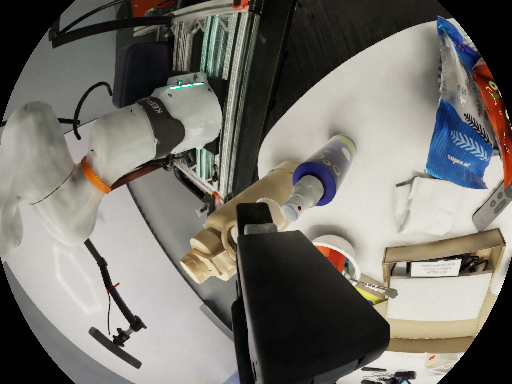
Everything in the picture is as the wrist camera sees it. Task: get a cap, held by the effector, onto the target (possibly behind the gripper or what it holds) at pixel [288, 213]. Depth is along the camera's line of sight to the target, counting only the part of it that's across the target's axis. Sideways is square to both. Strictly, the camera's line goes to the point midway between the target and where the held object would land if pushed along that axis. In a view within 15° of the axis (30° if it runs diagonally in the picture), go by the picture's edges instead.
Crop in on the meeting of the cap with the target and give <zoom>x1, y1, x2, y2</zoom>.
<zoom>230, 150, 330, 250</zoom>
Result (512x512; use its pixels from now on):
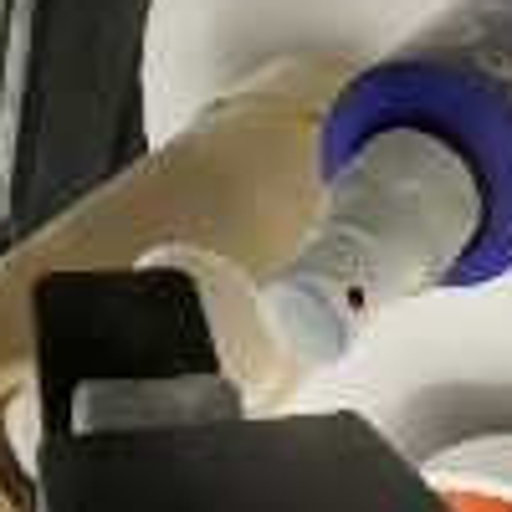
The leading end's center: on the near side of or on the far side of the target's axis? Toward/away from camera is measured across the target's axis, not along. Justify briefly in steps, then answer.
Leading end at (206, 324), target at (301, 324)
Gap along the axis ≈ 16.9 mm
Pushed straight on, it lands at (265, 266)
Its miss has a component of 16.2 px to the near side
Scale that way ≈ 4.28 px/mm
Offset = 16.2 / 4.28 = 3.8 mm
Answer: Near side
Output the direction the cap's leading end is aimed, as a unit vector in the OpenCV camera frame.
[0.60, -0.47, 0.65]
